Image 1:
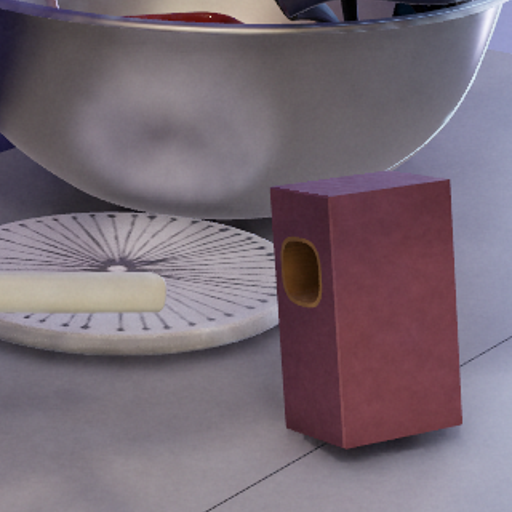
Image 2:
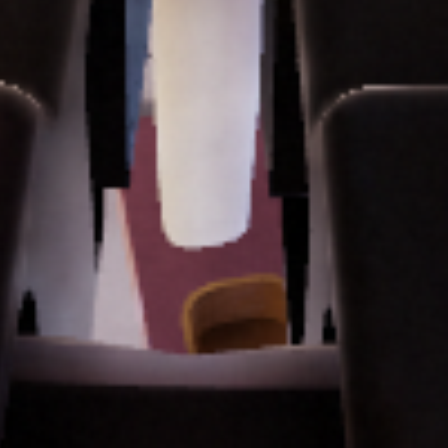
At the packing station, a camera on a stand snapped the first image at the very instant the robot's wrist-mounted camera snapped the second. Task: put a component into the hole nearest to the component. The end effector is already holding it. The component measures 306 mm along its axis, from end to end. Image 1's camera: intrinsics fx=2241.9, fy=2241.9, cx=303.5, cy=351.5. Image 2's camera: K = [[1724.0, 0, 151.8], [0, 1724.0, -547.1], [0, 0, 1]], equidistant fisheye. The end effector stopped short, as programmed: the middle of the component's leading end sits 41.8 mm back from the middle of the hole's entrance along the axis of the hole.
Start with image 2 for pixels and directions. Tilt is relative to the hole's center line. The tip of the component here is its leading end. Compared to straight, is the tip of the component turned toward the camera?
No

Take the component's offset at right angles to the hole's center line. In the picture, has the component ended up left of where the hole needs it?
Yes
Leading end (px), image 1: (157, 292)
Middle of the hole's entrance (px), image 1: (301, 271)
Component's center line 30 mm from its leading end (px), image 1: (37, 296)
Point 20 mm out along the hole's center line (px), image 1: (228, 283)
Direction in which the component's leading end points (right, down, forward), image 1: [0.86, -0.04, 0.52]
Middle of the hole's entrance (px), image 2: (246, 325)
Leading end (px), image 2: (204, 218)
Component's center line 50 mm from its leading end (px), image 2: (203, 52)
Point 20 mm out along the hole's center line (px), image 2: (247, 268)
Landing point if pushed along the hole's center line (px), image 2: (207, 343)
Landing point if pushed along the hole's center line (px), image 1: (313, 267)

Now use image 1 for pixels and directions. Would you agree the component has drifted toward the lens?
Yes

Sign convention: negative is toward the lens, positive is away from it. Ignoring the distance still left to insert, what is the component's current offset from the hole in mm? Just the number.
-7

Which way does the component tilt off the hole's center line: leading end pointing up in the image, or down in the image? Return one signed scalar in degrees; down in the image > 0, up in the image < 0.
7
